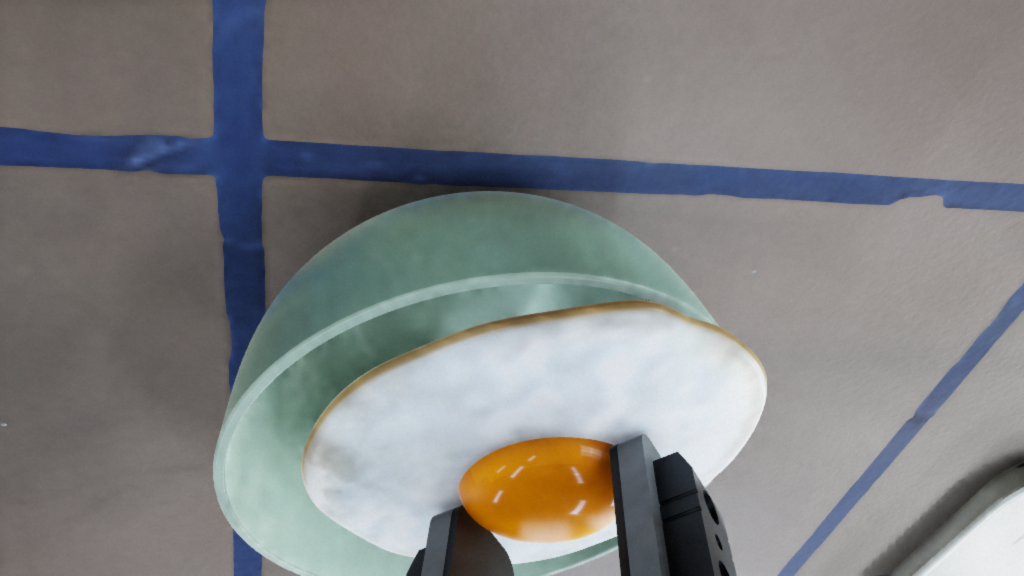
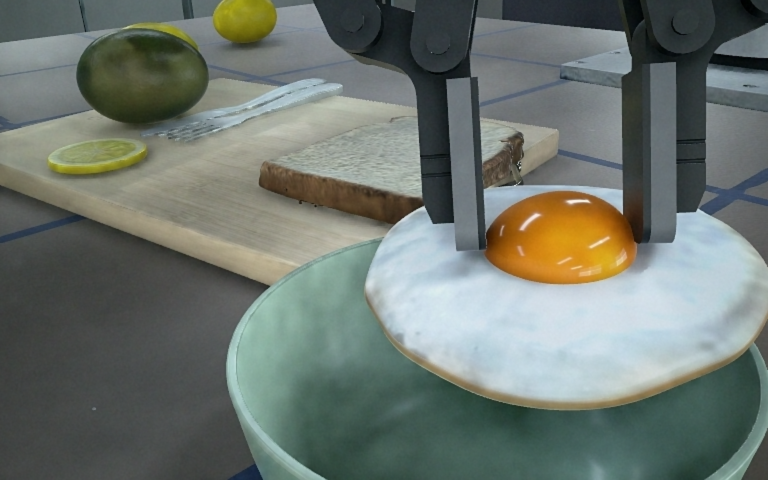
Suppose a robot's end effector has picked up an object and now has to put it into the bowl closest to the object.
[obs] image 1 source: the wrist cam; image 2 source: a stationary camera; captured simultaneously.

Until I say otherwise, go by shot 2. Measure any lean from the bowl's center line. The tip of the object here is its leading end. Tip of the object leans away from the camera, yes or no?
Yes
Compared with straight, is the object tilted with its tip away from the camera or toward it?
It's tilted with its tip away from the camera.
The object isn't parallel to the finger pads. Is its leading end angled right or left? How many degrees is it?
left, 0.7°
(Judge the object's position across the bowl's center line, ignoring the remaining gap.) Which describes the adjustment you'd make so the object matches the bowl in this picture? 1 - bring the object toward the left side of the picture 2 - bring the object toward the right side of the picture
1
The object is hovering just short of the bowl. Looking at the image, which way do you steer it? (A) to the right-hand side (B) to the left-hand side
B
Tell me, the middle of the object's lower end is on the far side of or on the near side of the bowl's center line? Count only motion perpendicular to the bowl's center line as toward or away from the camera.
far side
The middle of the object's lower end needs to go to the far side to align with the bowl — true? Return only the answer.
no
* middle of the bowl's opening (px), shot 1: (492, 467)
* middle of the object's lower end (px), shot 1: (544, 443)
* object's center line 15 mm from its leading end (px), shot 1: (558, 511)
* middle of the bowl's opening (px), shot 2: (485, 331)
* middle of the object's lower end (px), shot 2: (559, 278)
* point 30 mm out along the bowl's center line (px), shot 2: (490, 212)
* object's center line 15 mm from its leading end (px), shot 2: (561, 223)
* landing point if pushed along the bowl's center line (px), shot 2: (557, 308)
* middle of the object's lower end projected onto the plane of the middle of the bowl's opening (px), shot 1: (536, 410)
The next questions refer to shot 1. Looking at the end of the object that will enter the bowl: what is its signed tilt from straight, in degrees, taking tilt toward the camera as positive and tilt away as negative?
4.9°
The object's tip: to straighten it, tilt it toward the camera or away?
Away, by 4.9°.
